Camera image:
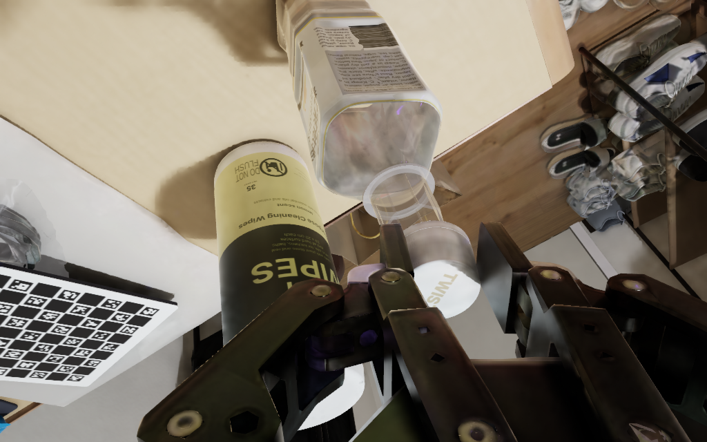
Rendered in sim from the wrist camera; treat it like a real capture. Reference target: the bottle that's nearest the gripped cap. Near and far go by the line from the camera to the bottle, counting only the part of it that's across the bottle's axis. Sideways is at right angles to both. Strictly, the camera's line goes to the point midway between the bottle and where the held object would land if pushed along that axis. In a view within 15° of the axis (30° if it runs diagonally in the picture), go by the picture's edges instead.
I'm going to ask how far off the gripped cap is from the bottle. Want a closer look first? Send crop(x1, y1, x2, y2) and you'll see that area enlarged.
crop(350, 160, 530, 340)
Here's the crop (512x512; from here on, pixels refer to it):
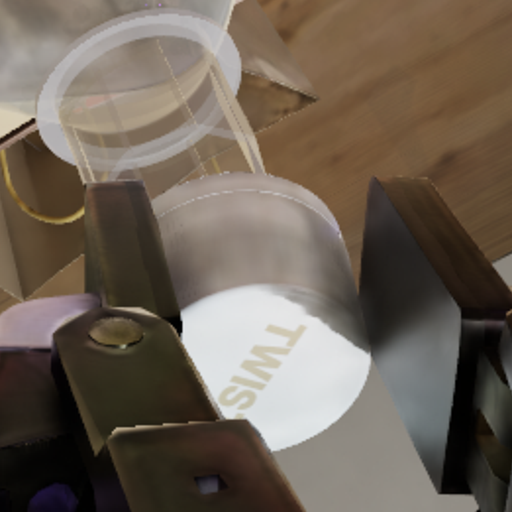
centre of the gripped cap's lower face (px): [225, 266]
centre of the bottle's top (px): [180, 191]
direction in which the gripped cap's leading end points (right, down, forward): [-0.04, -0.57, 0.82]
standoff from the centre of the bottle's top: 1.43 cm
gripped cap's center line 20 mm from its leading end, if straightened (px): [277, 384]
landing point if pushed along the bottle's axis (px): [192, 191]
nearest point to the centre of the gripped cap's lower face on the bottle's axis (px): [213, 265]
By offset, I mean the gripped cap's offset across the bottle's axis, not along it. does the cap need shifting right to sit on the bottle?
no
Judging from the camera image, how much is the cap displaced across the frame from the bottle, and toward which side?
1.5 mm toward the right
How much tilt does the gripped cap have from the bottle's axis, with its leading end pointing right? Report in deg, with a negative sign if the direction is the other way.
6
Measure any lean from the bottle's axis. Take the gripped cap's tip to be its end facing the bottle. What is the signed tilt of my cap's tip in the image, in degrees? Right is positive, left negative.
6°
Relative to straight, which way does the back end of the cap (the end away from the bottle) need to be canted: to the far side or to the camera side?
Far side
